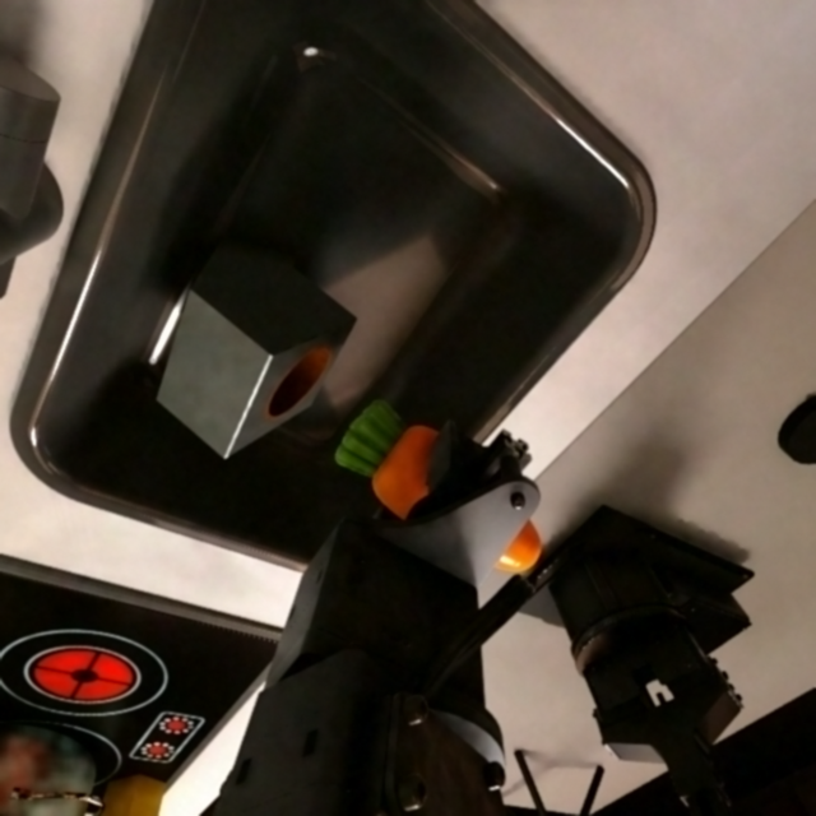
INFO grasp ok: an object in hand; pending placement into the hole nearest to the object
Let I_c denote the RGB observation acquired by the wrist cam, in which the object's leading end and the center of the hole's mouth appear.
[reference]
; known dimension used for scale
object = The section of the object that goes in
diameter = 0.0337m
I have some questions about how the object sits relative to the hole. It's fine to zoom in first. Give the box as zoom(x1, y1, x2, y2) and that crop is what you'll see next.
zoom(120, 260, 540, 680)
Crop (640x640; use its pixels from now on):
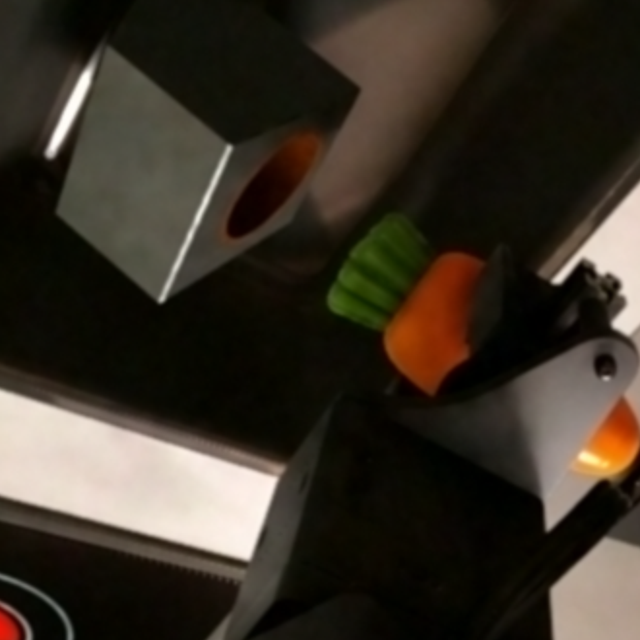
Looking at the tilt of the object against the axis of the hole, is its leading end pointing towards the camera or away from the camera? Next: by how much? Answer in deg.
3.6 degrees towards
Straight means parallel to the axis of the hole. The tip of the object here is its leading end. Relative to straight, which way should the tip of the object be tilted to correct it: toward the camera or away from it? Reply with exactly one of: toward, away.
away
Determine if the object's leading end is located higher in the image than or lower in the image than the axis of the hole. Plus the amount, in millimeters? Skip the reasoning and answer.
0 mm
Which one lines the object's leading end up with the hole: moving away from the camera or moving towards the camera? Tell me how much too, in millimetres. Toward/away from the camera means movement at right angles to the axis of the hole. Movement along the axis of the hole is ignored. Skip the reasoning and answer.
5 mm away
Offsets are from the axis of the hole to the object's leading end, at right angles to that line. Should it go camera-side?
No.
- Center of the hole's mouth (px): (273, 187)
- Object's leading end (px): (351, 249)
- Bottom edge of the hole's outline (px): (230, 237)
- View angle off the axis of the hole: 72.4 degrees
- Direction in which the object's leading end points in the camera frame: [-0.81, -0.59, 0.05]
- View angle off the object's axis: 83.2 degrees
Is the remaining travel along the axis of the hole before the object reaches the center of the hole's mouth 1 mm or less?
No
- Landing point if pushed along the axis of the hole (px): (270, 182)
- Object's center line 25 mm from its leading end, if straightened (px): (423, 309)
